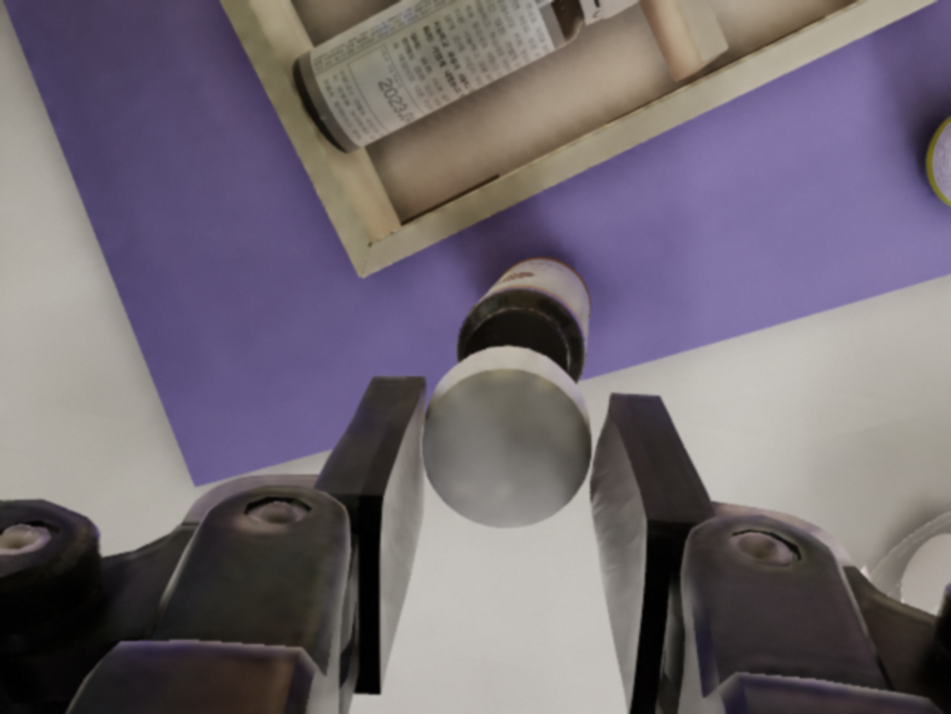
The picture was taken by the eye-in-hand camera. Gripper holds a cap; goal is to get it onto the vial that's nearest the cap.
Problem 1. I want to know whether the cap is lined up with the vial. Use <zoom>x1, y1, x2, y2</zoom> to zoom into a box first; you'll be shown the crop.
<zoom>390, 210, 710, 530</zoom>
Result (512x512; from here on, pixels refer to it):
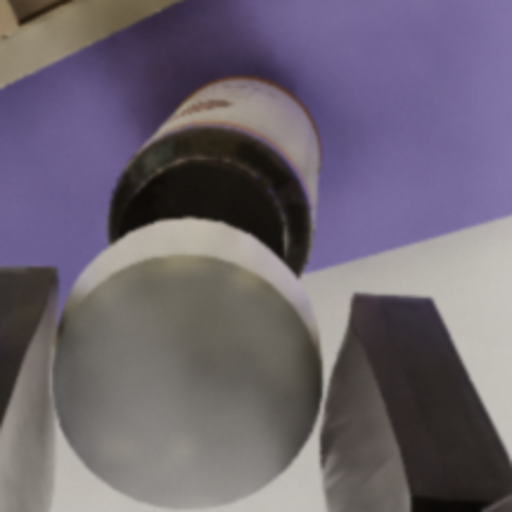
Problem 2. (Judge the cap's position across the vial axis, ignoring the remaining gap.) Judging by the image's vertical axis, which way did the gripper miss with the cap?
Down
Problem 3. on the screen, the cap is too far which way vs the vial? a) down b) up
a
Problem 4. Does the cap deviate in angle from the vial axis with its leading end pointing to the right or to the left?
Left
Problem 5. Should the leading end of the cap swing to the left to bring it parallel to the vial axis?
No
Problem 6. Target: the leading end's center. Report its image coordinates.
(188, 333)
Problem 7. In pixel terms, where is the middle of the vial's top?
(200, 248)
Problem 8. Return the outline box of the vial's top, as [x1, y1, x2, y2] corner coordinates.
[118, 166, 283, 328]
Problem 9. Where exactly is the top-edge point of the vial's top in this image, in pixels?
(201, 163)
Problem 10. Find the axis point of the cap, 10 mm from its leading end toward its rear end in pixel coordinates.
(186, 371)
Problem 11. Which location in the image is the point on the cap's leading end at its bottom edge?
(187, 444)
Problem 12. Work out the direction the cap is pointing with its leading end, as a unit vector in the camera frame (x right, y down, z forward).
[0.06, -0.23, 0.97]
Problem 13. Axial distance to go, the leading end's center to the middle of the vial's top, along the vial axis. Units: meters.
Can't tell exactly from nearly end-on: roughly 0.0240 to 0.0400 m. A side view would settle it.
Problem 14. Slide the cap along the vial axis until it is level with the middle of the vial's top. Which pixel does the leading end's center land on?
(216, 257)
